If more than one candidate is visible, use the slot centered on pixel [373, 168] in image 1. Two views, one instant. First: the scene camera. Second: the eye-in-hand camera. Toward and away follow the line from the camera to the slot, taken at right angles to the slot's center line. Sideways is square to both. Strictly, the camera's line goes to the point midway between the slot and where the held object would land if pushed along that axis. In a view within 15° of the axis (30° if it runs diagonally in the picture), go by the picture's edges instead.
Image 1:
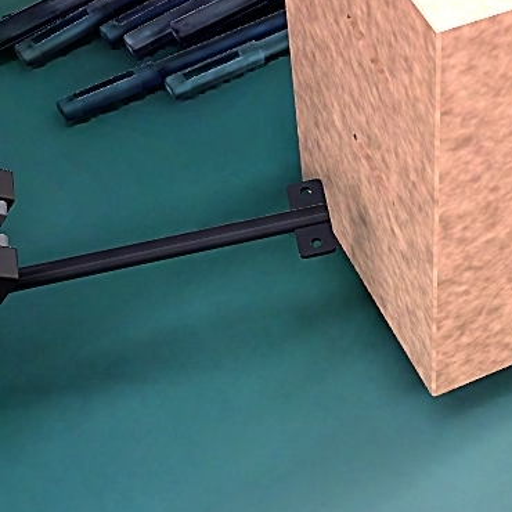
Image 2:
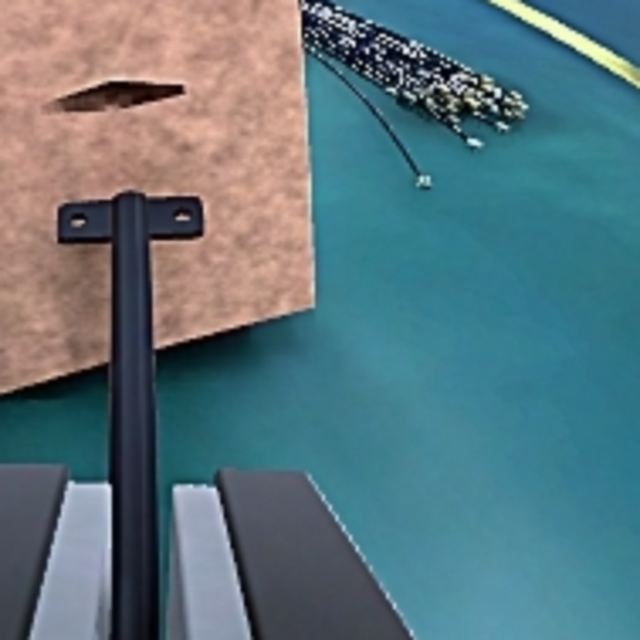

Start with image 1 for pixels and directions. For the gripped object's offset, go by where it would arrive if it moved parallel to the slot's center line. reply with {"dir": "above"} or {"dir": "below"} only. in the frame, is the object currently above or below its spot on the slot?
{"dir": "below"}
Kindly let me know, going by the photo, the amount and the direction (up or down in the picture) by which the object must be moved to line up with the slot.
Up, 5.5 mm
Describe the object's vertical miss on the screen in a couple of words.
Too far down
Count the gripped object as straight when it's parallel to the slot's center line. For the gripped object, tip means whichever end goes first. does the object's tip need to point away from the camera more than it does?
yes
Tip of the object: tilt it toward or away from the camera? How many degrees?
Away, 14°
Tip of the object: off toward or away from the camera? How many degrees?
Toward, 14°
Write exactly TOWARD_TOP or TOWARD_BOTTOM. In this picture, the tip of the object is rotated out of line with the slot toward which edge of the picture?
TOWARD_BOTTOM
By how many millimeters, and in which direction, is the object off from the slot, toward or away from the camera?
9.3 mm away from the camera
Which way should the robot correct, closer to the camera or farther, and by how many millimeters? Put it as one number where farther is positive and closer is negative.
-9.3 mm
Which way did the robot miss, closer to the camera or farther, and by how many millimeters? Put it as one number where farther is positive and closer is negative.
+9.3 mm
